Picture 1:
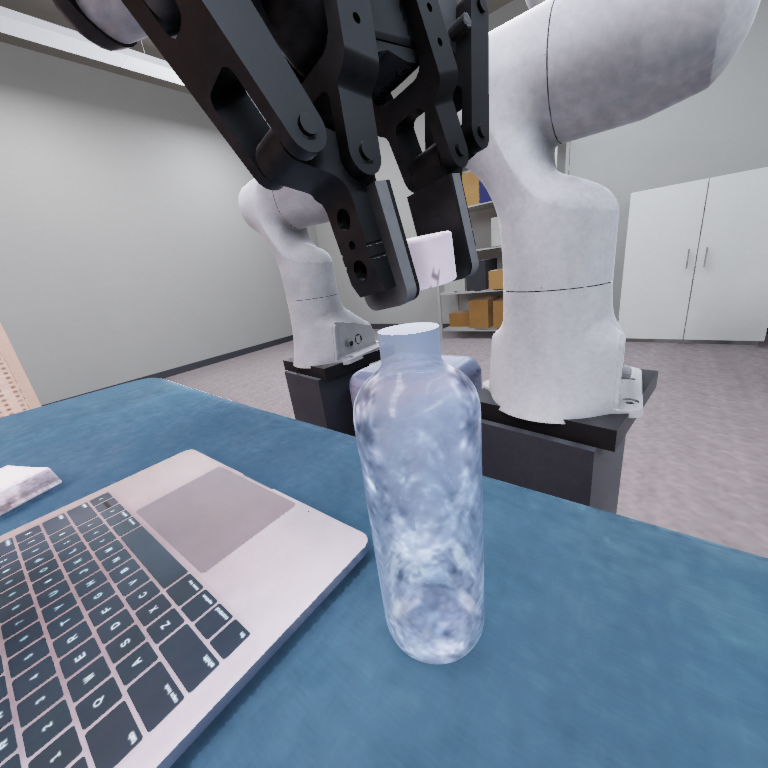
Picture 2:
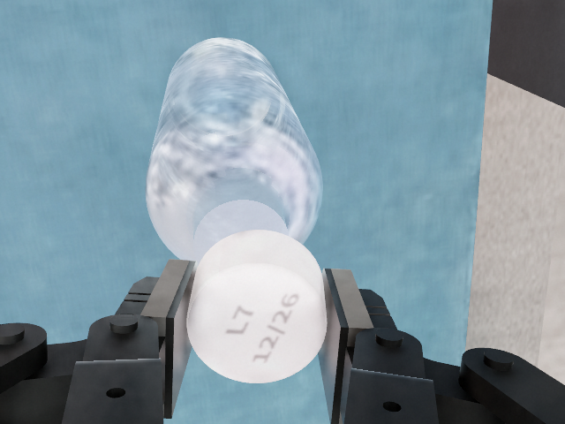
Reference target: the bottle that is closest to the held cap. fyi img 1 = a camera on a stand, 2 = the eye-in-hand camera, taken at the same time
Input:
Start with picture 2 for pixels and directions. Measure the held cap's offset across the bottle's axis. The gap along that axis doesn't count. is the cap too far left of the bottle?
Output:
no

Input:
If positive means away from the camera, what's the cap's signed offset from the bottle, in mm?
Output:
+4.1 mm

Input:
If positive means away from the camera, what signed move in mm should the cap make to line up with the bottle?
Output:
-4.1 mm

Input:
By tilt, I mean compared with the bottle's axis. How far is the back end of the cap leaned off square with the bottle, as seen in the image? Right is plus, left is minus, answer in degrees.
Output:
-6°

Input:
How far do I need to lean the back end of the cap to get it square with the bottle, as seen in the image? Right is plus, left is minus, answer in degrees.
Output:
6°

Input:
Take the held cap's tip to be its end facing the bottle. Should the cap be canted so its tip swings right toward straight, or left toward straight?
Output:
Left
